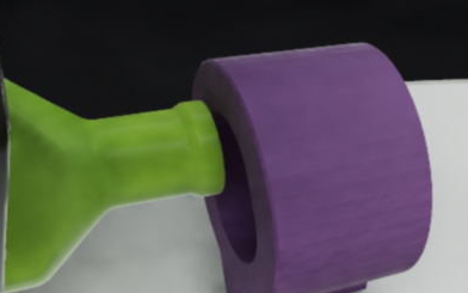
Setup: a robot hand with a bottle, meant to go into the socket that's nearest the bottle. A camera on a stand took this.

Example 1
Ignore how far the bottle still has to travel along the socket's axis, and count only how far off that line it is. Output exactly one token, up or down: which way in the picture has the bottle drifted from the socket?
up
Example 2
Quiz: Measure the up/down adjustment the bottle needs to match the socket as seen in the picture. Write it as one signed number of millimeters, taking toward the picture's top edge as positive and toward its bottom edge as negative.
-9.9 mm
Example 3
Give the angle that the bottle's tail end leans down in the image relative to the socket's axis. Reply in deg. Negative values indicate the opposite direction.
0.2
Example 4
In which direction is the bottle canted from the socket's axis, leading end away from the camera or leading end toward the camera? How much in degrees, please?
Toward, 0.7 degrees
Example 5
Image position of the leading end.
[210, 147]
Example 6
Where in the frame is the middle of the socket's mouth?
[230, 189]
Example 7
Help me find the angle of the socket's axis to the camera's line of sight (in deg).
75.6 degrees
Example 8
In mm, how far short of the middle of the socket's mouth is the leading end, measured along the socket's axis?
1.9 mm
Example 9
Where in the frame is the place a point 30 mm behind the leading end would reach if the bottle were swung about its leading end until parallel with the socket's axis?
[68, 170]
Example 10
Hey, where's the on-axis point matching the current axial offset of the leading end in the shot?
[221, 190]
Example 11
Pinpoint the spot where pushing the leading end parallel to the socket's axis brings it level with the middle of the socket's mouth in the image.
[218, 146]
